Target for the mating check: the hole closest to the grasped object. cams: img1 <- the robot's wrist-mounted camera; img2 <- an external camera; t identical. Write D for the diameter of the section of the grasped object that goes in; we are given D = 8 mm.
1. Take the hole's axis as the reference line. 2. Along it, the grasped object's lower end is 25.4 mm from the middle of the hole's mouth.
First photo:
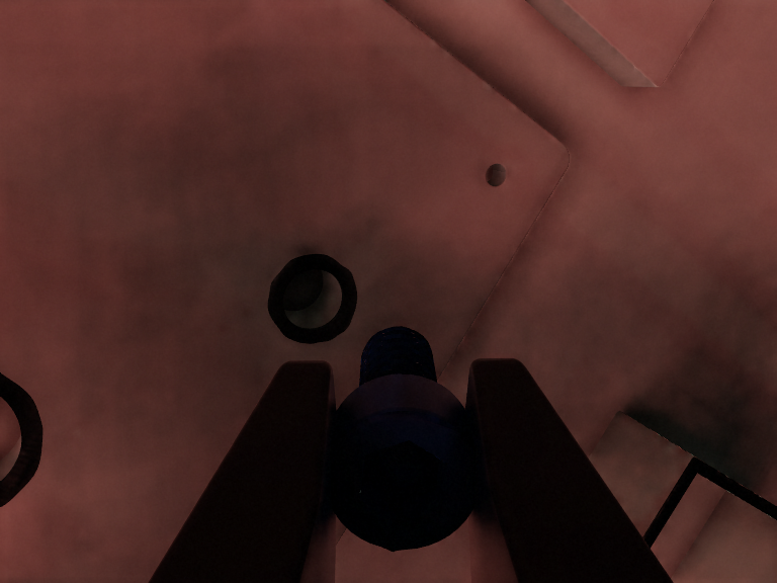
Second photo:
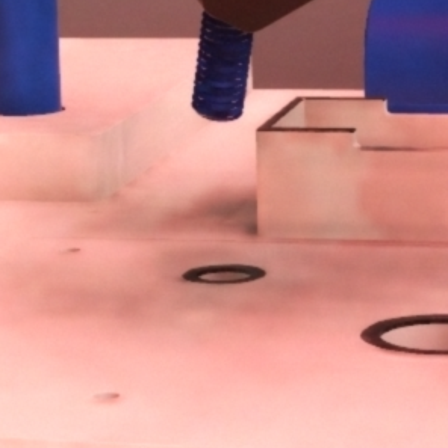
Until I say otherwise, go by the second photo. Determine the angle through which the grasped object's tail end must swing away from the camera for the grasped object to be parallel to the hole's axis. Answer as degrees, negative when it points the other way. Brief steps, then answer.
If it were straight, the grasped object would be seen about 81° from end-on
It's seen about 62° from end-on
Its tail end leans 81 - 62 = 19° towards the camera, so its leading end points away from the camera
So: 19
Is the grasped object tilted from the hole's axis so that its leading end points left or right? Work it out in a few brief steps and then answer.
Leading end at (216, 109)
10 mm back along its center line: (224, 51)
If it were straight, that would be at (215, 44)
The difference has a component of 8.9 px right
At about 6.61 px/mm, that's 8.9 / 6.61 = 1.3 mm
Its tail end leans asin(1.3 / 10) = 7° that way, so its leading end points left
So: left
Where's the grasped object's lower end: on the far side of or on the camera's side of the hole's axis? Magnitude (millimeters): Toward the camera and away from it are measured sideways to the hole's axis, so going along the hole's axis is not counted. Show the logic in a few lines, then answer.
The second photo: leading end at (216, 109), hole at (224, 274)
The first photo: leading end at (397, 358), hole at (313, 300)
Let g be the gap along the axis, d the offset away from the second photo's camera, and s the offset to the right in the second photo
s ≈ -0.5 mm
In the second photo it looks 25.3 mm out along the axis: 0.97 g + 0.23 d = 25.3
In the first photo it looks 11.4 mm out along the axis: 0.38 g + 0.84 d + 0.4 s = 11.4
Solving: g = 25.5 mm, d = 2.3 mm
So: 2.3 mm to the far side
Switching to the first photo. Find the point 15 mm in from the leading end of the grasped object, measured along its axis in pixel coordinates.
(399, 414)
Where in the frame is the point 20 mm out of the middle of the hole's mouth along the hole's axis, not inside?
(360, 343)
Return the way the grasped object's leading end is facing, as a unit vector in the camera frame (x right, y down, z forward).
[-0.01, -0.27, 0.96]
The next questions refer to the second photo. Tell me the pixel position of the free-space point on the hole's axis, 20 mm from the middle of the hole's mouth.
(221, 147)
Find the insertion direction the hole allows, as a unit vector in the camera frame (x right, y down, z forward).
[0.03, 0.97, 0.26]
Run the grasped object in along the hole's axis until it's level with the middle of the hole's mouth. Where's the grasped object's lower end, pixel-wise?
(220, 270)
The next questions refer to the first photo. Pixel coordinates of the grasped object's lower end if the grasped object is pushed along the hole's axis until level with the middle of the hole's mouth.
(330, 300)
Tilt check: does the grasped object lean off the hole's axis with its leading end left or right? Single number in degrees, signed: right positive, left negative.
21
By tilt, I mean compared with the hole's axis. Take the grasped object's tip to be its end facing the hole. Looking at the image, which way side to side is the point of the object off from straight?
Right
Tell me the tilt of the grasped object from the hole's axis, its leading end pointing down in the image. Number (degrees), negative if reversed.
0
